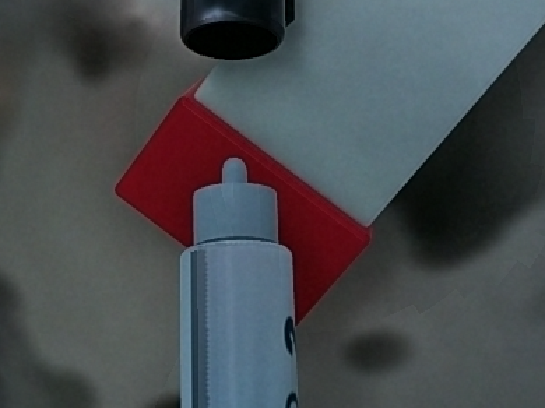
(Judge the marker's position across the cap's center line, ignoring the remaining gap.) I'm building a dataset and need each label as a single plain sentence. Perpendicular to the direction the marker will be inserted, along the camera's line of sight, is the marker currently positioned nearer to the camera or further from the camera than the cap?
It is positioned further from the camera.
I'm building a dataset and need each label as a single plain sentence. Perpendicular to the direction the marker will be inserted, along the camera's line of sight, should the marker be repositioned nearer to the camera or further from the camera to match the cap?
It should be repositioned nearer to the camera.
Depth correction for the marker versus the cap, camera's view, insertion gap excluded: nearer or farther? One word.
nearer
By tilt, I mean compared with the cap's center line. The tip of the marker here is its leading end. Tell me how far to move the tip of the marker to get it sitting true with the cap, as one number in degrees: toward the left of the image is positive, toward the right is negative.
-1.5°
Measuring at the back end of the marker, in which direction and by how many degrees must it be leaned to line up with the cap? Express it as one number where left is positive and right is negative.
+1.5°
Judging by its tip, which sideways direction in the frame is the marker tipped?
Left
